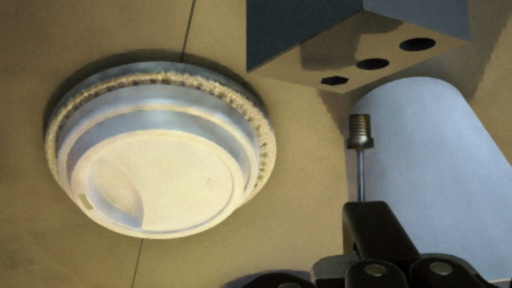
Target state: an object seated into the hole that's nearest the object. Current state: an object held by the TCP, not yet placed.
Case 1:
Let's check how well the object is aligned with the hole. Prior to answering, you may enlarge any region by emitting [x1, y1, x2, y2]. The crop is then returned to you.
[280, 10, 490, 220]
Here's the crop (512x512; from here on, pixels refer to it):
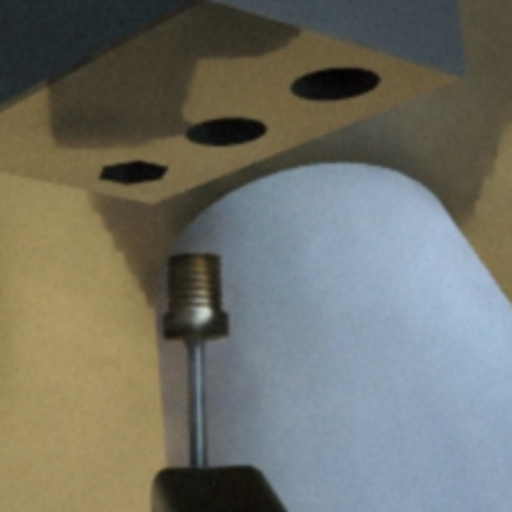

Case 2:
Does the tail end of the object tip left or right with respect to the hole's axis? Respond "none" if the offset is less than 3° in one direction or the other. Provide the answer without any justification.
none

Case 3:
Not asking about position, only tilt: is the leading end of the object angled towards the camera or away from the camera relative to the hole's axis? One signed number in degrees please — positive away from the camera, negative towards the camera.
-5.8

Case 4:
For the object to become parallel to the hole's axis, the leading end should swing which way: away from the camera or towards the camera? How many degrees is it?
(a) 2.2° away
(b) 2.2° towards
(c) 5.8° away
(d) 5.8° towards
c

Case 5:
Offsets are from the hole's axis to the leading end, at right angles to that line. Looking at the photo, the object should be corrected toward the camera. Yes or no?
No

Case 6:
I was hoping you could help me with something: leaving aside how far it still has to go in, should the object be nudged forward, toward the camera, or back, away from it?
back
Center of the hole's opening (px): (226, 132)
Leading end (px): (193, 258)
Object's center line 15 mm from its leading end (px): (196, 387)
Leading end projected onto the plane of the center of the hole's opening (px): (187, 127)
